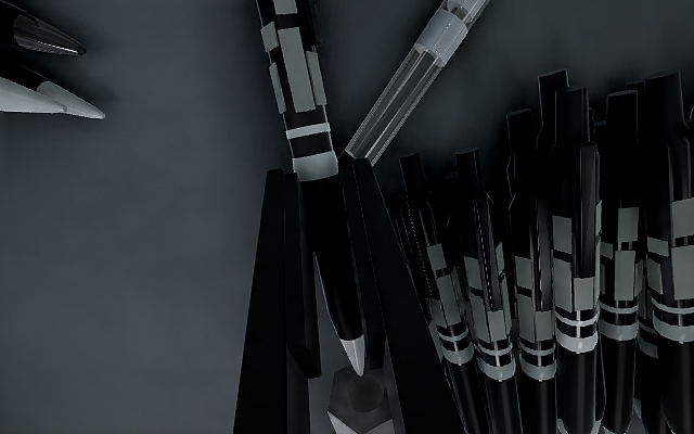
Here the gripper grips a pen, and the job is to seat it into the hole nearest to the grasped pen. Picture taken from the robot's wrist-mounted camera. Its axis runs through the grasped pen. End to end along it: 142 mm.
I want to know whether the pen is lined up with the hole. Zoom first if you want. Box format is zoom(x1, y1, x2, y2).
zoom(270, 254, 450, 434)
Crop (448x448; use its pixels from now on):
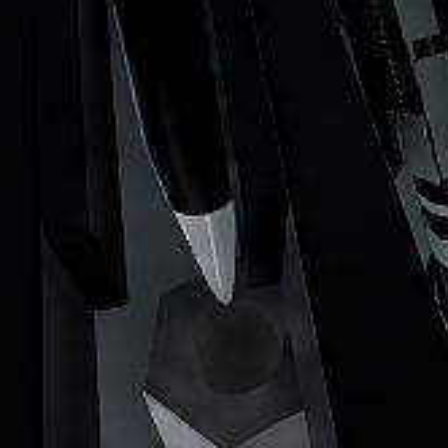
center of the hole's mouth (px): [234, 344]
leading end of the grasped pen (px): [225, 299]
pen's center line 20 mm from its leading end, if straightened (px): [197, 200]
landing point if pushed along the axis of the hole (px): [227, 308]
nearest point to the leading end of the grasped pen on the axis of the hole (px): [232, 335]

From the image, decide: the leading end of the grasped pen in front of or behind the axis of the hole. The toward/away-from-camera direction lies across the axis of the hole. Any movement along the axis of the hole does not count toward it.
behind

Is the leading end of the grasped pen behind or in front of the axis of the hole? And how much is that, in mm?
behind, 5 mm

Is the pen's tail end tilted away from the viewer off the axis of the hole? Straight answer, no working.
yes

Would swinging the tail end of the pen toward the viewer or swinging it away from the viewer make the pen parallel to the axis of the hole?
toward
